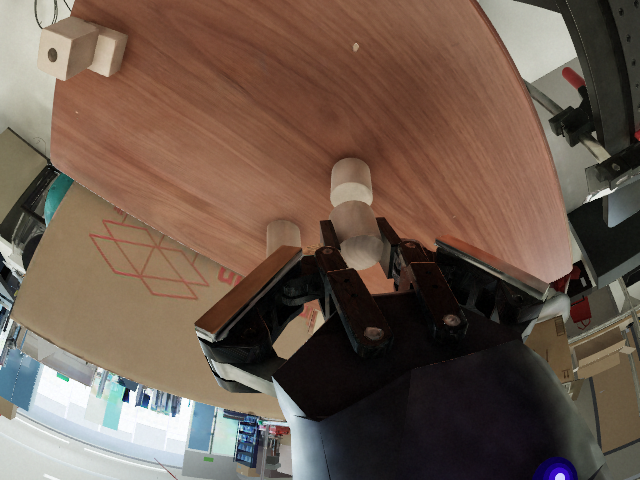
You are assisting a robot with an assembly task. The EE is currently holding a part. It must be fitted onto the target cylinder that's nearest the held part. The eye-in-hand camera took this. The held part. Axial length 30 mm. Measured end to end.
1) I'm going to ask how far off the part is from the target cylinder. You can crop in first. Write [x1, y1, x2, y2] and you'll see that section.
[290, 150, 410, 270]
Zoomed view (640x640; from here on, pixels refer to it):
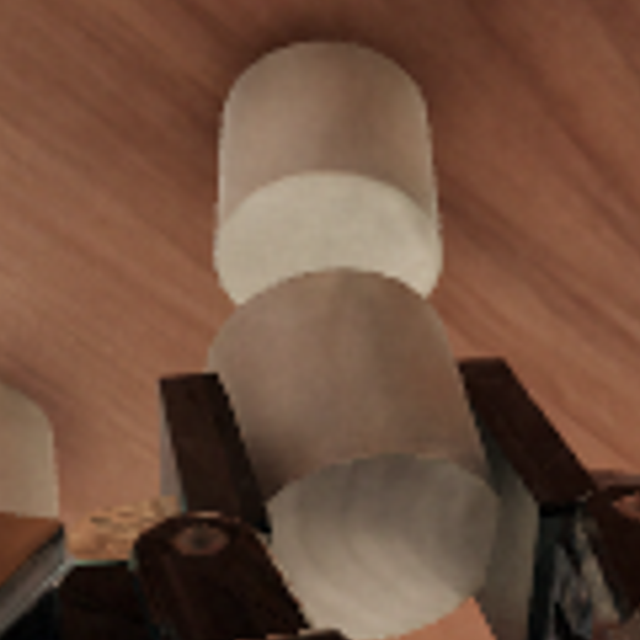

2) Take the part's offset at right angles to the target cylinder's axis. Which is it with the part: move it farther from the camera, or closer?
Move it farther from the camera, 1.9 mm.

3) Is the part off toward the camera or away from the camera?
toward the camera

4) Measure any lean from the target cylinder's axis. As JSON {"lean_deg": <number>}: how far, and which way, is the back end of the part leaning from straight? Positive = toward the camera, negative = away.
{"lean_deg": 5.8}

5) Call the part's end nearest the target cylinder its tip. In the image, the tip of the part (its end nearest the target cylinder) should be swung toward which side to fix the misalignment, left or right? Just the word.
right

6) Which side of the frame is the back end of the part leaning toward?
Right

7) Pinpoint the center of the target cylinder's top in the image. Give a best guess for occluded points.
(328, 262)

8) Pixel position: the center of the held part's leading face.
(327, 365)

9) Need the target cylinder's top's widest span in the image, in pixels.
227

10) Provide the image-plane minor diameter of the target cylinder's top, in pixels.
168

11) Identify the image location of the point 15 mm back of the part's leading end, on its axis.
(350, 453)

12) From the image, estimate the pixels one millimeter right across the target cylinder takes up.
7.9

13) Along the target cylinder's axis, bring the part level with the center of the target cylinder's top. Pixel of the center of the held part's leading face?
(324, 250)
